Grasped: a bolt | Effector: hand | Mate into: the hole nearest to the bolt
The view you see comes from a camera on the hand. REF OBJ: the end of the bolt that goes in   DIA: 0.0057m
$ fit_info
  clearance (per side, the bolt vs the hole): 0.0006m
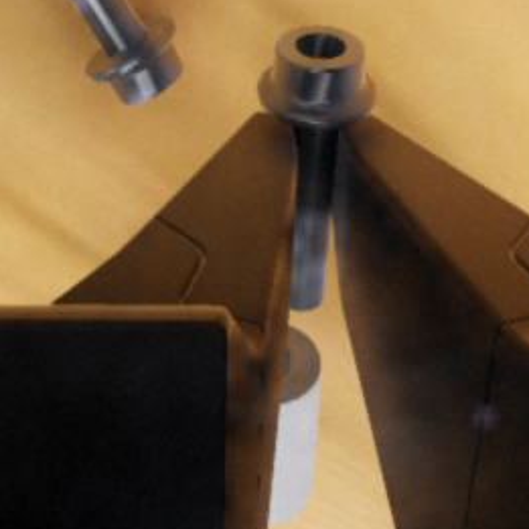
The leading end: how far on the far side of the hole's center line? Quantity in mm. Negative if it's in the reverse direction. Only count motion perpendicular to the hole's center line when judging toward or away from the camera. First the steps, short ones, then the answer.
Leading end at [301, 296], hole at [266, 361]
Gap along the axis ≈ 10.1 mm
Pushed straight in, it lands at [297, 352]
Its miss has a component of 10.7 px farther from the camera
Scale that way ≈ 5.92 px/mm
Offset = 10.7 / 5.92 = 1.8 mm
Final answer: 1.8

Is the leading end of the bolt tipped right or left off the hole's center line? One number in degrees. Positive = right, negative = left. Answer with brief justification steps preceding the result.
Leading end at [301, 296]
30 mm back along its center line: [316, 96]
If it were straight, that would be at [312, 95]
The difference has a component of 3.8 px right
At about 9.23 px/mm, that's 3.8 / 9.23 = 0.4 mm
Its rear end leans asin(0.4 / 30) = 1° that way, so its leading end points left
Final answer: -1

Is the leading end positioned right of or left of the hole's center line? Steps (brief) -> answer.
Leading end at [301, 296], hole at [266, 361]
Gap along the axis ≈ 10.1 mm
Pushed straight in, it lands at [297, 352]
Its miss has a component of 30.7 px right
Scale that way ≈ 7.68 px/mm
Offset = 30.7 / 7.68 = 4.0 mm
Final answer: right

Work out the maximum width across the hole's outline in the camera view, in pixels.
53 px

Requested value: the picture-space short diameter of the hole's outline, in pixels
41 px

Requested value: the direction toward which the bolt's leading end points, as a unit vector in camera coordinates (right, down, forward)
[-0.03, 0.84, 0.54]

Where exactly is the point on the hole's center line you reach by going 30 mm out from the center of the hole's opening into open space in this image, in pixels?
[272, 177]

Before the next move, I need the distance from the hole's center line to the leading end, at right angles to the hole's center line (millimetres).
4.4 mm
